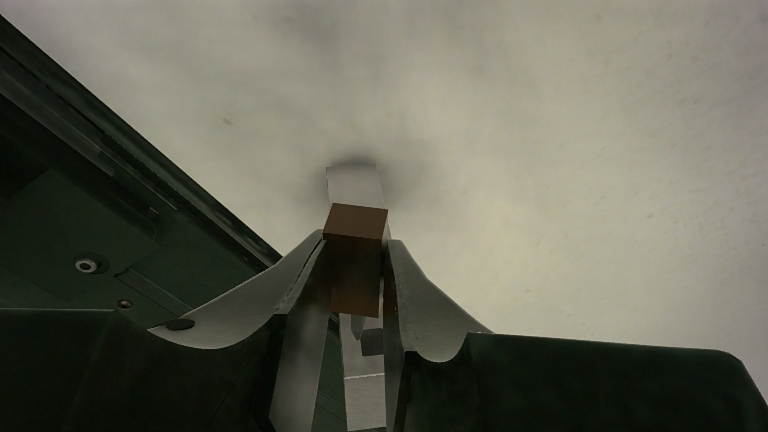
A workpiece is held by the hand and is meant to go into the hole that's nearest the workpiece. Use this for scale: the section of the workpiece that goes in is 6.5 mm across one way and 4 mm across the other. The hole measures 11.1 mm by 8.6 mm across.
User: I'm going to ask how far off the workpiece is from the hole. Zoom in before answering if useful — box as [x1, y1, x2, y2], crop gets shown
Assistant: [300, 270, 400, 370]
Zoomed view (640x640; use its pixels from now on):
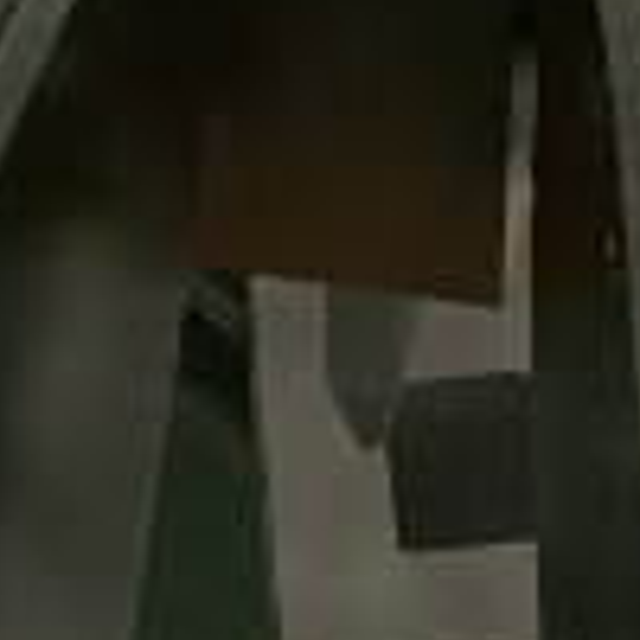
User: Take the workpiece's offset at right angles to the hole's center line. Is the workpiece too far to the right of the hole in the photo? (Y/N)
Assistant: N
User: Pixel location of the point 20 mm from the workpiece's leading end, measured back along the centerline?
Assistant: x=373, y=187
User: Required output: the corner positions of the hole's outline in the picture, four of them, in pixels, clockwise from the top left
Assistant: x=378, y=384, x=529, y=369, x=557, y=538, x=398, y=555
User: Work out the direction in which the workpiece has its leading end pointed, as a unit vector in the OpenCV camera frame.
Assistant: [-0.03, 0.75, 0.66]
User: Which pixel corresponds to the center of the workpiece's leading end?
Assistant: x=373, y=423
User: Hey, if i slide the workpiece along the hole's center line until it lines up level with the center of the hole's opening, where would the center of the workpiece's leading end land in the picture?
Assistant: x=374, y=458
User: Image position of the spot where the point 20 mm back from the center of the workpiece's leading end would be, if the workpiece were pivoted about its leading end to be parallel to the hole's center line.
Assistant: x=367, y=188
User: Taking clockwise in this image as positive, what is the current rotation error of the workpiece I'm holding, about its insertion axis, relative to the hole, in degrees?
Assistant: +16°
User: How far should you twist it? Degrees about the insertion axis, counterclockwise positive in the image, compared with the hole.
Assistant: +16
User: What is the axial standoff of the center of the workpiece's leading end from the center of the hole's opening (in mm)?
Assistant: 3.3
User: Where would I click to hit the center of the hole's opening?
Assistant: x=465, y=459
